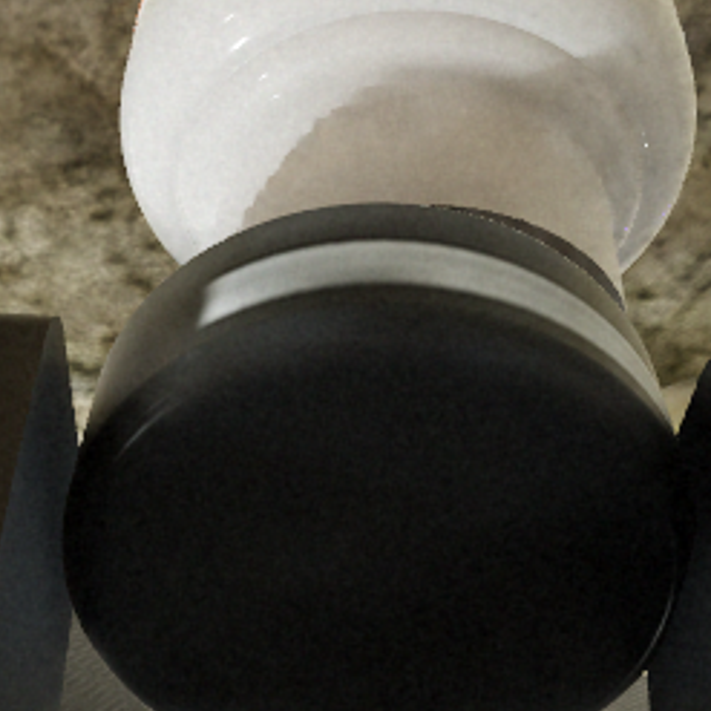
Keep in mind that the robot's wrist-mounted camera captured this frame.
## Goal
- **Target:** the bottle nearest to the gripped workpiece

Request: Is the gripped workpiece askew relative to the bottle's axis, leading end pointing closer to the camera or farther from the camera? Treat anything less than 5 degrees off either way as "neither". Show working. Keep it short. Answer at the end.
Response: If it were straight, the gripped workpiece would be seen about 56° from end-on
It's seen about 38° from end-on
Its tail end leans 56 - 38 = 18° closer to the camera, so its leading end points farther from the camera
=> farther
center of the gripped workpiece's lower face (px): (377, 458)
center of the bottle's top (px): (416, 358)
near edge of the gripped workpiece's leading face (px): (366, 197)
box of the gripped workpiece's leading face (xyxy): [92, 199, 661, 652]
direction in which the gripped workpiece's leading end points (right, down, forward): [-0.07, -0.59, 0.80]
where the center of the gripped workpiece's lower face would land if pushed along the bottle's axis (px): (376, 364)
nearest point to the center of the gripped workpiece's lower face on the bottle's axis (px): (420, 452)
